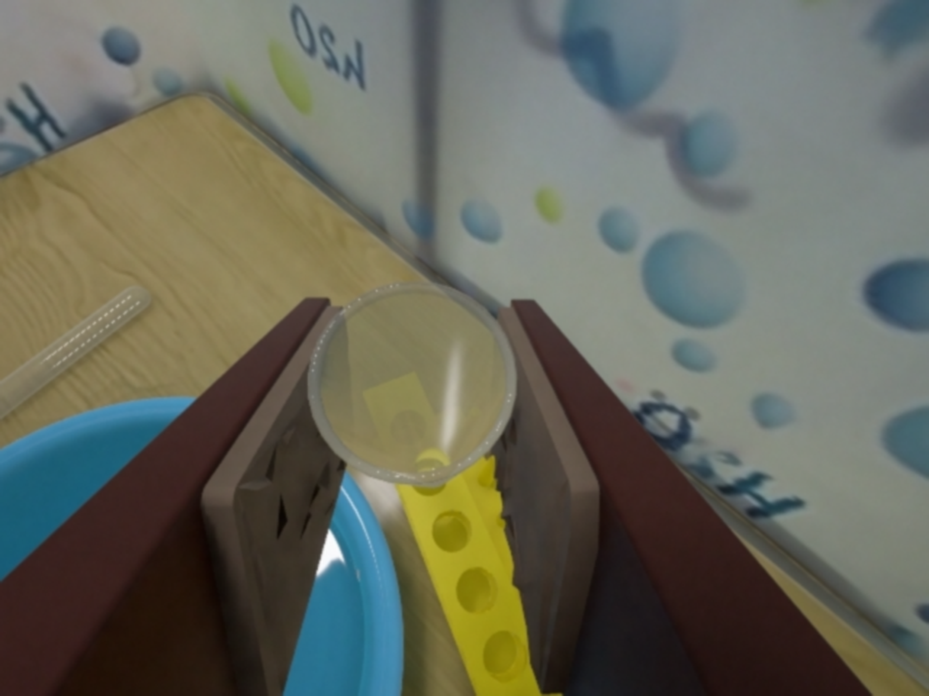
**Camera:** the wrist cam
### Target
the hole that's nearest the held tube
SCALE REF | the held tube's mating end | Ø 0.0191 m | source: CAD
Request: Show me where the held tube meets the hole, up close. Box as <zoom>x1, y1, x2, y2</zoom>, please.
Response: <zoom>320, 380, 470, 530</zoom>
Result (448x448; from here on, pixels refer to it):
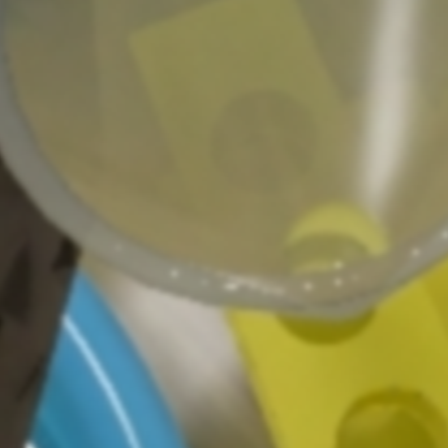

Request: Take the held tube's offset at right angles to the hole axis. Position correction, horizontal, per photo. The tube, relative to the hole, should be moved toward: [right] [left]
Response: Left

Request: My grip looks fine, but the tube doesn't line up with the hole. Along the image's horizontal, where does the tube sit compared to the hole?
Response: To the right of it.
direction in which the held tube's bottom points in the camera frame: [-0.05, 0.29, 0.96]
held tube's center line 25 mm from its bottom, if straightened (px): (341, 222)
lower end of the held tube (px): (337, 260)
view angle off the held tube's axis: 2°
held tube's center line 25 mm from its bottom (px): (336, 253)
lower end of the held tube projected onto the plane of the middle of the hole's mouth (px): (334, 300)

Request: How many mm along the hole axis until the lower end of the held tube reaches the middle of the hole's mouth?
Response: Can't tell exactly when looking along the axis: probably 15 to 44 mm. A side view would settle it.

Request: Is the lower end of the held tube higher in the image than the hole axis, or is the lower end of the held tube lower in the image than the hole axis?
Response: lower

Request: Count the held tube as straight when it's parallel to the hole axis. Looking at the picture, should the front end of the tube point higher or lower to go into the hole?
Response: lower

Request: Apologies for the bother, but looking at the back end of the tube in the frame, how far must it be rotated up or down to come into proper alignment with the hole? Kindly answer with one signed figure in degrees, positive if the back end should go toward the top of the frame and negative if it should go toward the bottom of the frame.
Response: +11°
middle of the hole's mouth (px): (325, 286)
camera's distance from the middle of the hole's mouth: 27.5 cm

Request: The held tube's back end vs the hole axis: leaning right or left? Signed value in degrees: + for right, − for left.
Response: -1
